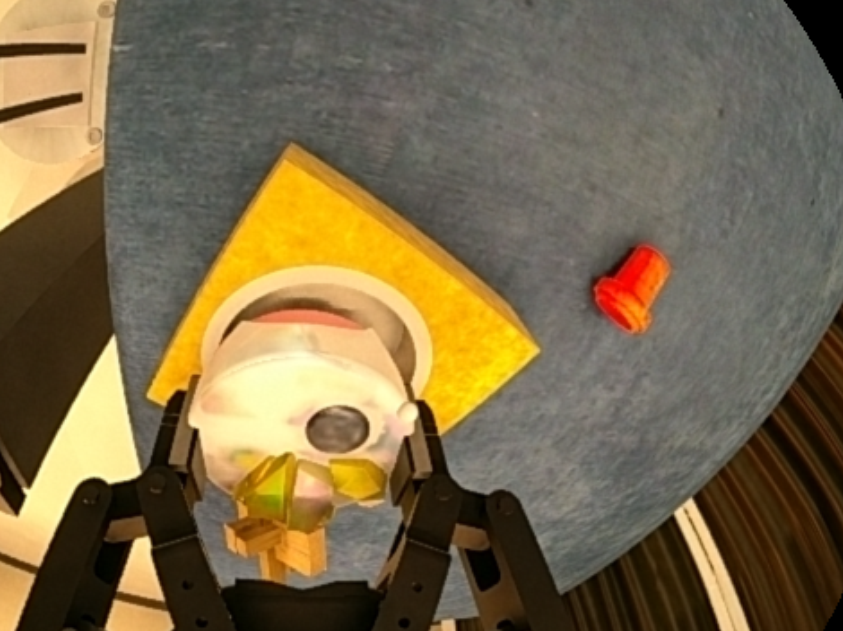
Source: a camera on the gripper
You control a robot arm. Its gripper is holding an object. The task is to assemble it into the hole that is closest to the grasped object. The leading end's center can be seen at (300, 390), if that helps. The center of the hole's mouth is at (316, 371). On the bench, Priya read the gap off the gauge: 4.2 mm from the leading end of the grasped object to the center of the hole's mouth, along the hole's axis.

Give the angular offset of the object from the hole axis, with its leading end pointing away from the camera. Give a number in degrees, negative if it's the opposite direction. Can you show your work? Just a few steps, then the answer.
Leading end at (300, 390)
30 mm back along its center line: (300, 453)
If it were straight, that would be at (298, 457)
The difference has a component of 4.1 px closer to the camera
At about 1.94 px/mm, that's 4.1 / 1.94 = 2.1 mm
Its back end leans asin(2.1 / 30) = 4° that way, so its leading end points farther from the camera
Final answer: 4
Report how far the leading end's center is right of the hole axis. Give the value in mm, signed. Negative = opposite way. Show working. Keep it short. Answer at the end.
Leading end at (300, 390), hole at (316, 371)
Gap along the axis ≈ 4.2 mm
Pushed straight in, it lands at (300, 382)
Its miss has a component of 15.8 px left
Scale that way ≈ 2.76 px/mm
Offset = 15.8 / 2.76 = 5.7 mm
Final answer: -5.7
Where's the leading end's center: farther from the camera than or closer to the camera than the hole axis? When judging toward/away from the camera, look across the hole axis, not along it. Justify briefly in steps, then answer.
Leading end at (300, 390), hole at (316, 371)
Gap along the axis ≈ 4.2 mm
Pushed straight in, it lands at (300, 382)
Its miss has a component of 11.0 px farther from the camera
Scale that way ≈ 2.05 px/mm
Offset = 11.0 / 2.05 = 5.4 mm
Final answer: Farther
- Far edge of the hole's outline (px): (314, 435)
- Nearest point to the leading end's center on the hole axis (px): (317, 379)
